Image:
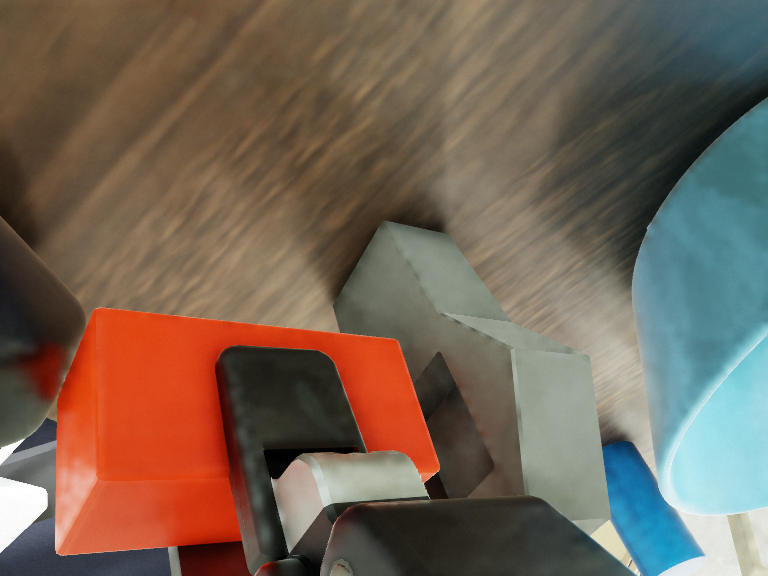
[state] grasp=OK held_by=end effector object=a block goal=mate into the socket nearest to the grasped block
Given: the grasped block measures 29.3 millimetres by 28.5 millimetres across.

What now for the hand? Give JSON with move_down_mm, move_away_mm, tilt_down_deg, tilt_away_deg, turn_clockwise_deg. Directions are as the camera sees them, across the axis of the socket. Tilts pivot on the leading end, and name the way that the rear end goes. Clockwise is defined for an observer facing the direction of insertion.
{"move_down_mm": 2.1, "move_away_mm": 2.9, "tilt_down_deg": 0, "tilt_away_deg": 1, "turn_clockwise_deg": -7}
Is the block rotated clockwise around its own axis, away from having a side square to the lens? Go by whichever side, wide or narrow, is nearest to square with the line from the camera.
No
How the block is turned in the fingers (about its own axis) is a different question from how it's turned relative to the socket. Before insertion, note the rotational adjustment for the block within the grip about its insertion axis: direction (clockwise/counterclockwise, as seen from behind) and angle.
Counterclockwise, 7°
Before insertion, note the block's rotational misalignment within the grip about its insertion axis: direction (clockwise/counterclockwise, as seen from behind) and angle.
Clockwise, 7°
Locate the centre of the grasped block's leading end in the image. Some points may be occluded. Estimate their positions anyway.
(383, 435)
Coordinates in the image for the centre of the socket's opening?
(431, 445)
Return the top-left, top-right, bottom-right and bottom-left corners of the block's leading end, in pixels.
(399, 337), (444, 469), (367, 532), (336, 407)
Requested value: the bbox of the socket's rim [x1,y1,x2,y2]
[380, 349, 495, 544]
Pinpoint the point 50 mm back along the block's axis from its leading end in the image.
(134, 432)
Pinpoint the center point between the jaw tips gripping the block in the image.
(242, 415)
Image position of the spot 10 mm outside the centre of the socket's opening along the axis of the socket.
(393, 445)
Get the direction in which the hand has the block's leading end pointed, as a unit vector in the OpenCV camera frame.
[0.83, 0.13, 0.55]
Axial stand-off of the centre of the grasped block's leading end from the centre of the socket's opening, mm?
14.4 mm
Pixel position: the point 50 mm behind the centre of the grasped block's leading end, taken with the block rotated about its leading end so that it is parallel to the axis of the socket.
(132, 431)
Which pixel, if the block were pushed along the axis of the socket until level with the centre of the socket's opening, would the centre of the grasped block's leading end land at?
(439, 436)
